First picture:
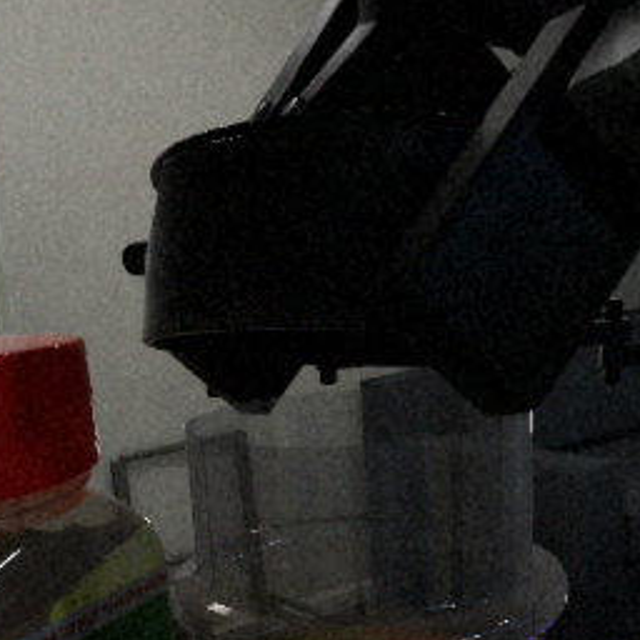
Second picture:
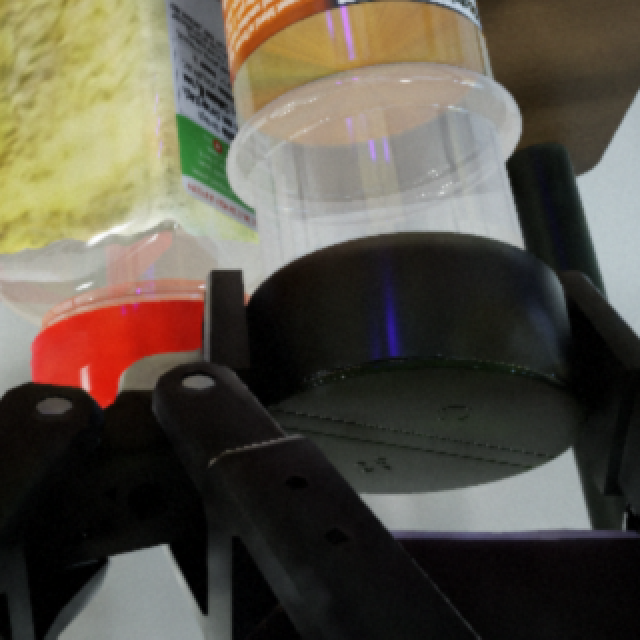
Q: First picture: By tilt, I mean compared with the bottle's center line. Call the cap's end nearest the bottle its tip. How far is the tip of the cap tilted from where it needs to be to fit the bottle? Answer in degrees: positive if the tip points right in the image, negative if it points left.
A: -6°
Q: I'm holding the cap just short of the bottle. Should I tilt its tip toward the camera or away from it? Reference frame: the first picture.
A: Away from the camera.
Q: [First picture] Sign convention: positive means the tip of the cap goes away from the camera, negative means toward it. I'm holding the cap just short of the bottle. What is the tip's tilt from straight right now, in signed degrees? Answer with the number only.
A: -11
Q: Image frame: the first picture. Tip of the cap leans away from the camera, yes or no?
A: No
